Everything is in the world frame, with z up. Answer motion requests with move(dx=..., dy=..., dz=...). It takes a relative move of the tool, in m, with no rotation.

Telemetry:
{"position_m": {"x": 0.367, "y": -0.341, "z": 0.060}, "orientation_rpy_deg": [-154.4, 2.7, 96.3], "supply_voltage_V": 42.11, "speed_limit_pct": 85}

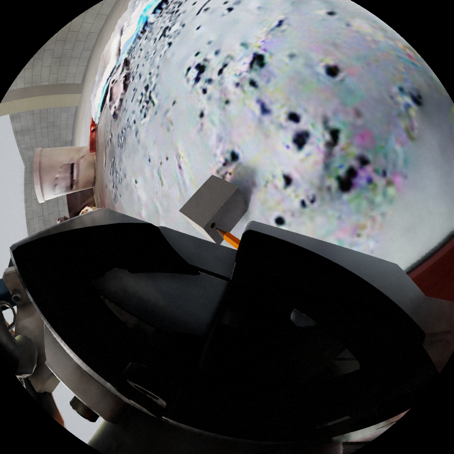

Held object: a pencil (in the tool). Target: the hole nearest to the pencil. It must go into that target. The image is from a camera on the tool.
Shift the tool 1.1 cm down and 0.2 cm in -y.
move(dx=0.000, dy=-0.002, dz=-0.011)
